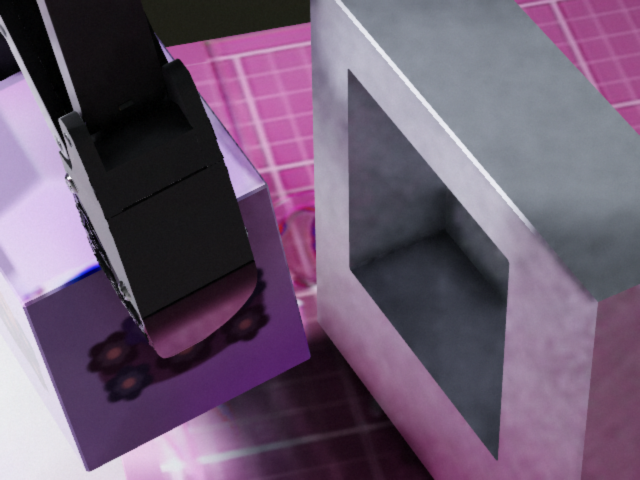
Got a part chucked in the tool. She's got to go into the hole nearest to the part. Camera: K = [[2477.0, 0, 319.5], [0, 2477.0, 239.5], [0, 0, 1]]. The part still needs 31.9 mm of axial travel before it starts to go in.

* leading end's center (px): (227, 184)
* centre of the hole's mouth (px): (423, 265)
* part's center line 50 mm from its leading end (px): (40, 281)
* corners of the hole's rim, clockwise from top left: (347, 66), (509, 261), (497, 462), (349, 268)
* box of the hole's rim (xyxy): [347, 66, 509, 462]
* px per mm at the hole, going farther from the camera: 1.5
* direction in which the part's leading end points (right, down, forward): [0.86, -0.46, 0.21]
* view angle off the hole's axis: 69°
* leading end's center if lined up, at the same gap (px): (303, 314)
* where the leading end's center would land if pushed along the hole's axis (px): (345, 138)

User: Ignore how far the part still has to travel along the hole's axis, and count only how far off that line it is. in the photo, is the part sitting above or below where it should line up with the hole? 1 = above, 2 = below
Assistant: 1

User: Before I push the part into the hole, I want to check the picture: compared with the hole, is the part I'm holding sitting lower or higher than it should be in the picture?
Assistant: higher

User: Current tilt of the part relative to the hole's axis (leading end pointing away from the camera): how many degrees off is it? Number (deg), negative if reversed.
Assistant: -6

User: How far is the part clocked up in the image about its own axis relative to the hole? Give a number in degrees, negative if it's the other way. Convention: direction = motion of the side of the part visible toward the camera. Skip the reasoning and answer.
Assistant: 0

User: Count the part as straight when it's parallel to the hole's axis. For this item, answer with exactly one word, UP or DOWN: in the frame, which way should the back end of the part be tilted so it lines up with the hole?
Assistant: UP

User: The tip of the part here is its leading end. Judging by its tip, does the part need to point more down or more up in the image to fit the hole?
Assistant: down

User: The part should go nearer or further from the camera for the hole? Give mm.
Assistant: Nearer, 17.0 mm.
